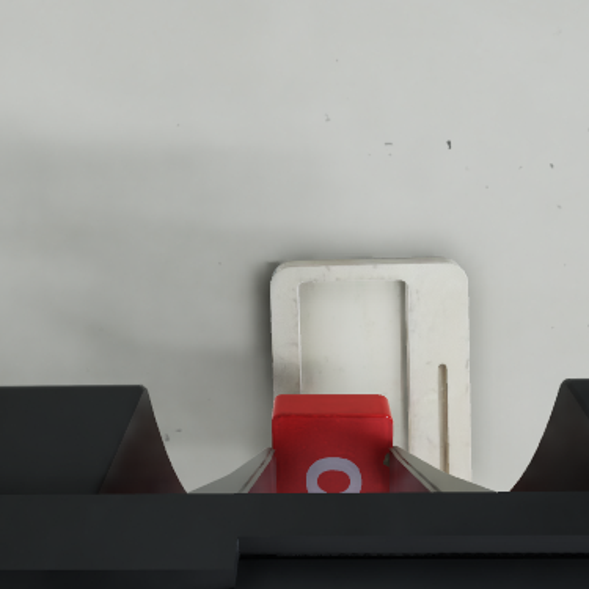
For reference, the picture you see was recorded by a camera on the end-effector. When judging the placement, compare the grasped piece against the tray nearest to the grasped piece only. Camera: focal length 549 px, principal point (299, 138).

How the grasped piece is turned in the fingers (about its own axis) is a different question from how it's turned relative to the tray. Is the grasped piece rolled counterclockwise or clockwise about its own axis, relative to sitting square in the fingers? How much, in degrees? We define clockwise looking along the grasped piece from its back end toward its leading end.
1 deg clockwise
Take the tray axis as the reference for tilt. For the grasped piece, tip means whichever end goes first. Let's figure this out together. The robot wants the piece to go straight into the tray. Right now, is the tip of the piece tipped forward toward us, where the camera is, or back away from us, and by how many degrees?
Forward toward us, 4 degrees.
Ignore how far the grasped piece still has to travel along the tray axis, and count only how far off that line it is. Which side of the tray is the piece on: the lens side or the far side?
the far side
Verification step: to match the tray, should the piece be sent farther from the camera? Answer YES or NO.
NO
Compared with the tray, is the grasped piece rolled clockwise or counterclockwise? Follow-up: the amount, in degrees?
1 deg clockwise
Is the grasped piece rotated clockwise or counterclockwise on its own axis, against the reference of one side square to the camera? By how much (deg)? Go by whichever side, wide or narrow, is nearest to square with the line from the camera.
2 deg clockwise
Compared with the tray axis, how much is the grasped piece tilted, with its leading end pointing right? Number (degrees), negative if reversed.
0
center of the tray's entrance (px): (355, 390)
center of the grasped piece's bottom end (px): (331, 447)
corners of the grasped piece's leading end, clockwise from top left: (273, 393), (388, 393), (388, 500), (275, 499)
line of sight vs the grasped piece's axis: 36 deg
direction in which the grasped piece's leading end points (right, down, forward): [0.02, -0.12, 0.99]
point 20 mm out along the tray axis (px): (360, 426)
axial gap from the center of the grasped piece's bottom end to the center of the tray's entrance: 20.5 mm
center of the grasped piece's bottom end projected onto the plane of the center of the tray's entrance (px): (330, 408)
